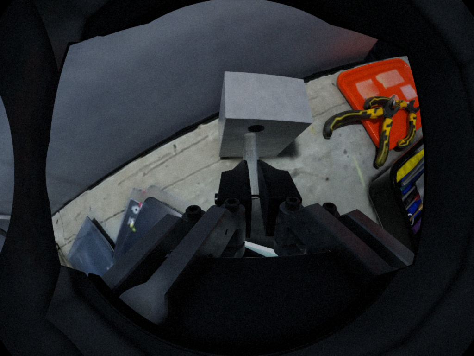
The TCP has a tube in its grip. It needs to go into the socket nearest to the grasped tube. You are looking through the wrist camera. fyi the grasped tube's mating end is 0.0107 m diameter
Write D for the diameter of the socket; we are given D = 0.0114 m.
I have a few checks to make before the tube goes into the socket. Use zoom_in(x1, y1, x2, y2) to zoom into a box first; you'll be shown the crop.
zoom_in(210, 110, 310, 210)
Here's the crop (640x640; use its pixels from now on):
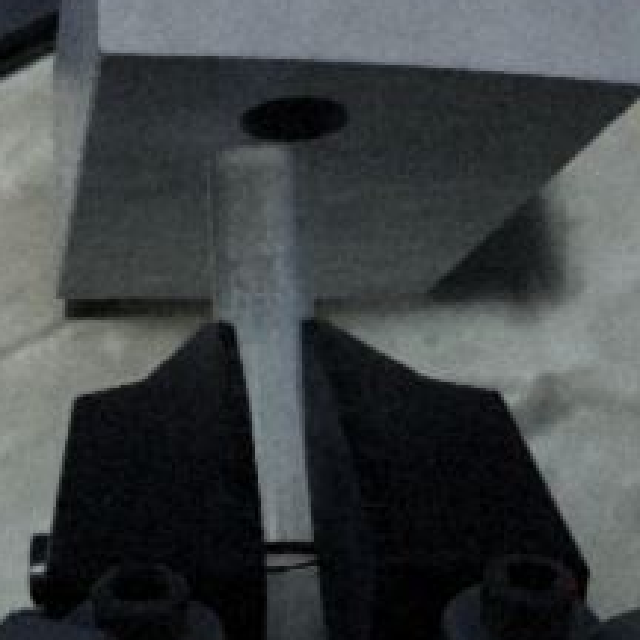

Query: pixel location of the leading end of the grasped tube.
(255, 162)

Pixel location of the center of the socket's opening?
(294, 120)

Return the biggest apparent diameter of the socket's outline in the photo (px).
110

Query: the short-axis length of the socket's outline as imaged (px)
45

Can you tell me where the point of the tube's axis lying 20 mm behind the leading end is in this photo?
(265, 332)

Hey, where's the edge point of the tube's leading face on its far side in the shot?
(257, 184)

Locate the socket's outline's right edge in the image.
(349, 116)

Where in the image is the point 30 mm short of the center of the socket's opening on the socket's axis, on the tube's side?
(316, 402)

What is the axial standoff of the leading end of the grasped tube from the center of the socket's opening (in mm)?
1.1

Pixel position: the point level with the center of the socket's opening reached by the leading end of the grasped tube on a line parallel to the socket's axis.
(254, 153)

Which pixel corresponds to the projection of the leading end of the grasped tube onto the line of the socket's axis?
(295, 129)

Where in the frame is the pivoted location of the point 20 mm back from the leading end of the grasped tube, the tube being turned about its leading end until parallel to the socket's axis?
(267, 338)

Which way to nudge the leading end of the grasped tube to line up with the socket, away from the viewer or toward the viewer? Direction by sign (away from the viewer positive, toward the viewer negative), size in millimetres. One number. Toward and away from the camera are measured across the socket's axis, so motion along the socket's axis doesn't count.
-8.0

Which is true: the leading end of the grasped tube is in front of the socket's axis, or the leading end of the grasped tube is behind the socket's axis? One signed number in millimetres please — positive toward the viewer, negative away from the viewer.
-8.0

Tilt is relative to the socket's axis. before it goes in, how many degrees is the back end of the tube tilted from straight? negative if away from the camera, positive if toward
+6.1°

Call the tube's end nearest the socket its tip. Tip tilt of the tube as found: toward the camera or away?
As found, the tip is tilted 6.1° away from the camera.

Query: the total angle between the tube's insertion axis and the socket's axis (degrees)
6.1
